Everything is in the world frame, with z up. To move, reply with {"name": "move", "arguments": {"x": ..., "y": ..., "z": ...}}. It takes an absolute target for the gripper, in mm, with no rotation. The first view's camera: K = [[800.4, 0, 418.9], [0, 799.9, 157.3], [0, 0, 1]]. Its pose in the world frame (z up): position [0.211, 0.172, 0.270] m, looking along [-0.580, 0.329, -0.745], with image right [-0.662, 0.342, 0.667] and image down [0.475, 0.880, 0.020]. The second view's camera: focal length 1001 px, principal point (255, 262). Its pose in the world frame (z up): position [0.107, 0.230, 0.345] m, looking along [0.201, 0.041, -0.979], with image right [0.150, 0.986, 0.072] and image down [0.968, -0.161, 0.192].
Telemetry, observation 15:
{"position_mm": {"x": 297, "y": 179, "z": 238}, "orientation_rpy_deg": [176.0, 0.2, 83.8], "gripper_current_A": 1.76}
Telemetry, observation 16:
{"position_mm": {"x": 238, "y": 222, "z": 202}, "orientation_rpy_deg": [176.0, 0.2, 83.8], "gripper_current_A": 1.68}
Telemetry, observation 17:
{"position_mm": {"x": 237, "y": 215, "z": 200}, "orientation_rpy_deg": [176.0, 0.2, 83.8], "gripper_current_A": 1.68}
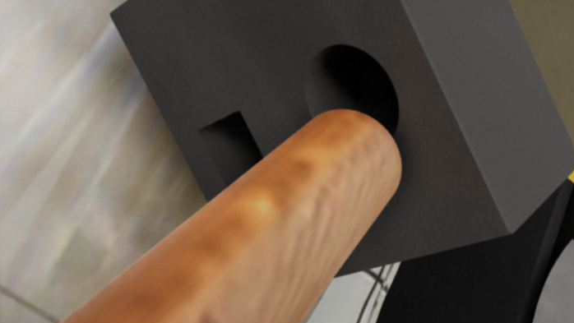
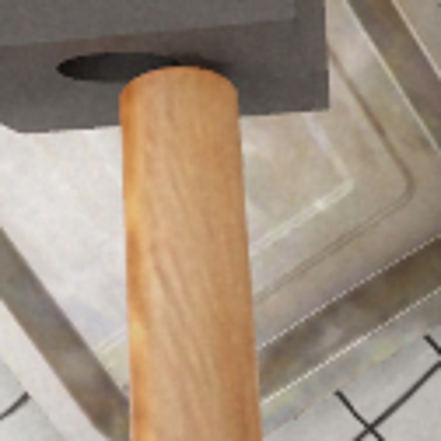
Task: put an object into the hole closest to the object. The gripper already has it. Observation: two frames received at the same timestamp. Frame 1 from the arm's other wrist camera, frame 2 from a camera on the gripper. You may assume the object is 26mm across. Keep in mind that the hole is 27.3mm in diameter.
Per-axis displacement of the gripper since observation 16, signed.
{"x": -1, "y": -7, "z": -2}

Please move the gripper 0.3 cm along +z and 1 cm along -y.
{"name": "move", "arguments": {"x": 237, "y": 205, "z": 203}}
